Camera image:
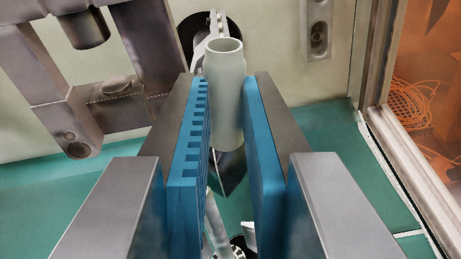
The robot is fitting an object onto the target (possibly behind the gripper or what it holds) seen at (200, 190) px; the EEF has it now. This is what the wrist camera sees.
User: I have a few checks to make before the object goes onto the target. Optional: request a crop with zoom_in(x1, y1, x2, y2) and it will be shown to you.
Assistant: zoom_in(120, 10, 360, 250)
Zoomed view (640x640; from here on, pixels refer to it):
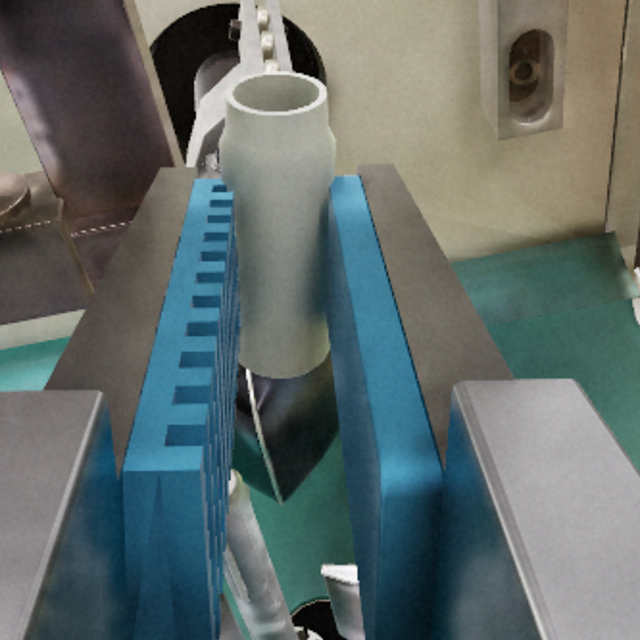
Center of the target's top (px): (214, 483)
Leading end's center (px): (280, 347)
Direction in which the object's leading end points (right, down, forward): [0.01, 0.78, 0.63]
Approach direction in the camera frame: [0.17, 0.71, 0.69]
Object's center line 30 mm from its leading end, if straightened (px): (221, 115)
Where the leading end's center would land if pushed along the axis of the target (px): (316, 488)
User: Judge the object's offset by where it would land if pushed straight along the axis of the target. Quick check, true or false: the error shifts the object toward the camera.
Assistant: True
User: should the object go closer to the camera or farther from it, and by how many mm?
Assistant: farther from the camera, 6 mm
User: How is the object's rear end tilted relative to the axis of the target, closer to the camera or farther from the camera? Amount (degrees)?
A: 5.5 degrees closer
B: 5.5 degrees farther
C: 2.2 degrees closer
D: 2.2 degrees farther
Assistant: D
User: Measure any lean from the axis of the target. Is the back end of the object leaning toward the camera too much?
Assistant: No
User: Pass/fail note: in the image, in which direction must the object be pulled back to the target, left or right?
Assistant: Left
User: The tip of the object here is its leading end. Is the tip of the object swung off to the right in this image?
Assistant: No.
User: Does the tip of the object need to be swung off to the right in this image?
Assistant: Yes.
